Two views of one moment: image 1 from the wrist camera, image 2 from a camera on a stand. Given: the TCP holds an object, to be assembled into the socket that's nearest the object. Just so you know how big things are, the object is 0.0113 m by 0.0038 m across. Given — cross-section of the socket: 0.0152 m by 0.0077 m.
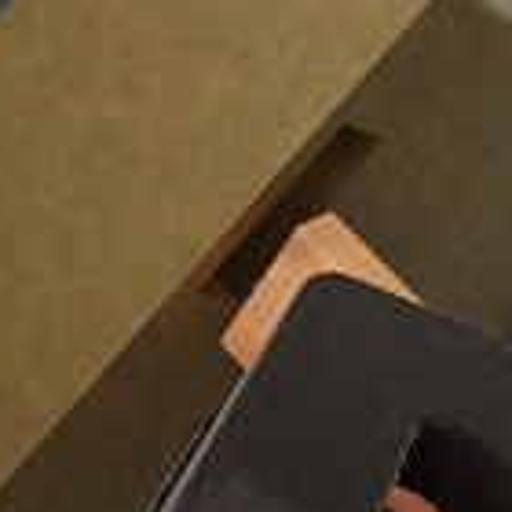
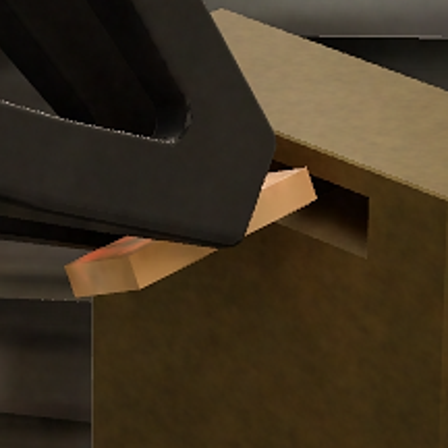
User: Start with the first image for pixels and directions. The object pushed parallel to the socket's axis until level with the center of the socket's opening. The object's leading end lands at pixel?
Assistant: [245, 247]
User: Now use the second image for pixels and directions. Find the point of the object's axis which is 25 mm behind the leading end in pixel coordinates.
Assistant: [123, 266]
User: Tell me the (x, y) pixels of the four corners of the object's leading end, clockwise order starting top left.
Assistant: [241, 177], [306, 167], [317, 199], [251, 208]
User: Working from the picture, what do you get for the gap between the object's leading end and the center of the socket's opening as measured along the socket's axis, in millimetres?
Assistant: 3.0 mm
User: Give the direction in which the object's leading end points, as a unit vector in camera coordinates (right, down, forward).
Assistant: [0.72, -0.34, 0.61]
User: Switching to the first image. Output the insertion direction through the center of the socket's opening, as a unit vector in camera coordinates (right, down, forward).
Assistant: [-0.68, -0.66, 0.34]
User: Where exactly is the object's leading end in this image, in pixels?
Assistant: [275, 277]
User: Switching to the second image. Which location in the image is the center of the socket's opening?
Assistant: [317, 208]
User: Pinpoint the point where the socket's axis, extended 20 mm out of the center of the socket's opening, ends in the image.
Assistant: [196, 262]
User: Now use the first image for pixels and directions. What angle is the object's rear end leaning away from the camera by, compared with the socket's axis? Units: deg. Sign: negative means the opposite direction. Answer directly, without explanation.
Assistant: 3
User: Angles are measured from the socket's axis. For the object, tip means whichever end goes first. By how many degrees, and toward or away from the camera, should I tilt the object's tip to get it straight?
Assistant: 3 degrees, away from the camera.
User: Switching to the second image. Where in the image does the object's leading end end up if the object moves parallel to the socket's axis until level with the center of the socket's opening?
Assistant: [296, 180]
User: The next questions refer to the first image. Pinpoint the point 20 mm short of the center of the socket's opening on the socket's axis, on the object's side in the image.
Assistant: [494, 418]
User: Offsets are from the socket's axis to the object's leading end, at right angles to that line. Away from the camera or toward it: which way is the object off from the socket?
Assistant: toward
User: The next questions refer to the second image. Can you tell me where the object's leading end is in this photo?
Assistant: [278, 188]
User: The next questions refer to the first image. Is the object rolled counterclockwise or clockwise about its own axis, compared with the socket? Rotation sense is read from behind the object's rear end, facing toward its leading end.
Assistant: counterclockwise
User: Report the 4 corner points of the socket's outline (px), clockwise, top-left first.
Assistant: [345, 123], [383, 139], [238, 302], [195, 292]
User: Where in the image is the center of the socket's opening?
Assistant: [290, 215]
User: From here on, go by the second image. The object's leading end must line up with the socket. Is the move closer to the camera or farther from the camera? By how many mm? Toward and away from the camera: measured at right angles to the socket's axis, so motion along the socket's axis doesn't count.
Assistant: closer, 1.4 mm
